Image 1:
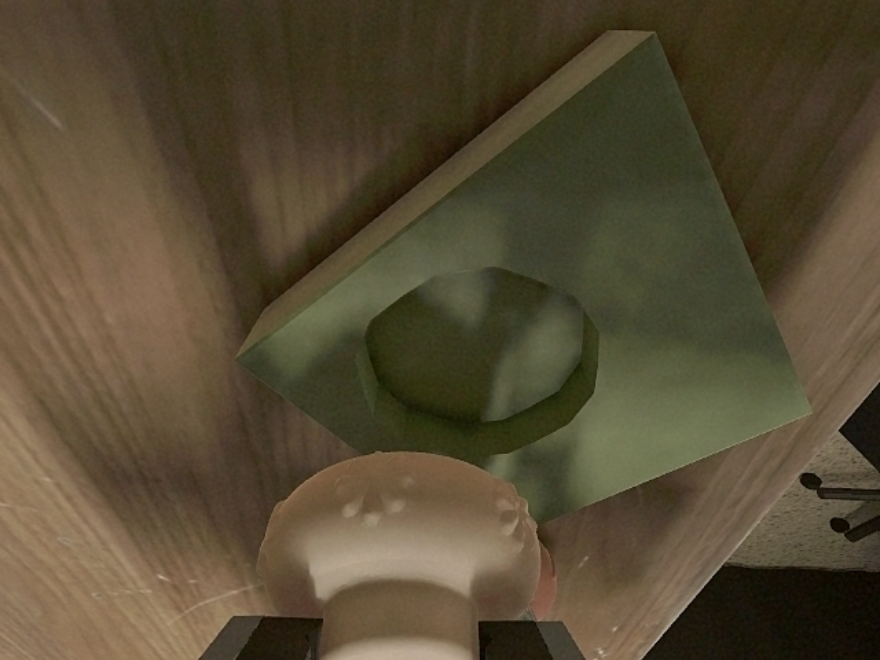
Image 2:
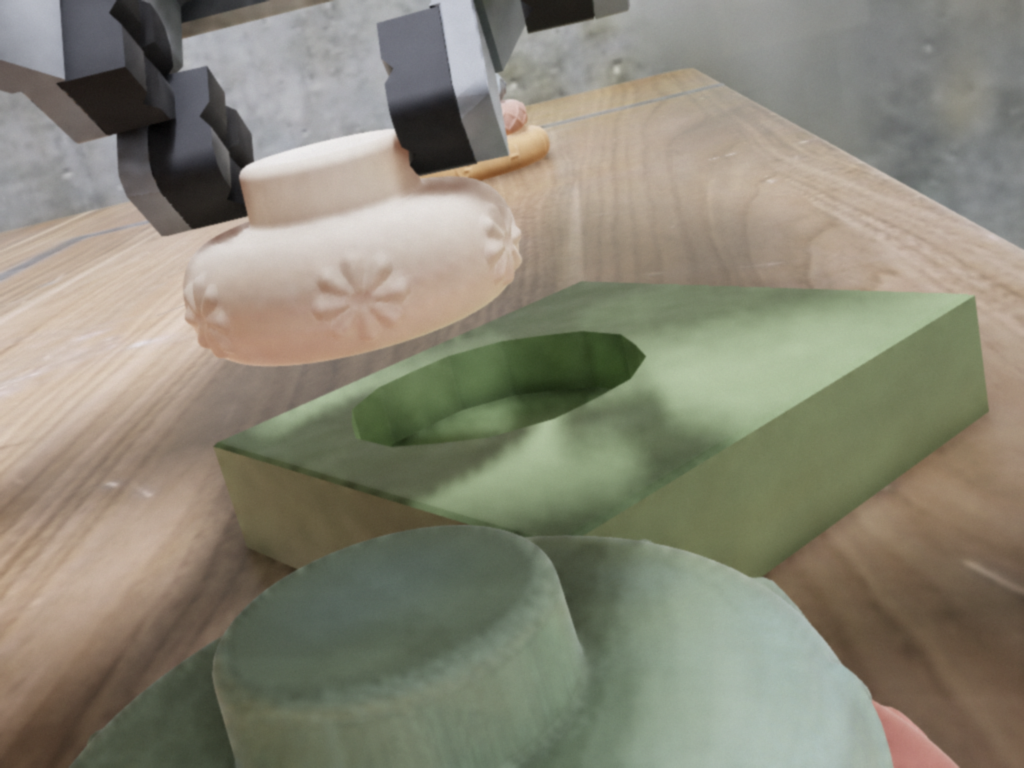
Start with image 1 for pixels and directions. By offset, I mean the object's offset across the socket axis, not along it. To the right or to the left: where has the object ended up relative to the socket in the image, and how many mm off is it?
To the left, 16.1 mm
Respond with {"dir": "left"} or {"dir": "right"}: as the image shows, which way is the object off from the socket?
{"dir": "left"}
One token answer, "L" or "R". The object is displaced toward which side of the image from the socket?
L
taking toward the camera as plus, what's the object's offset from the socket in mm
-20.0 mm
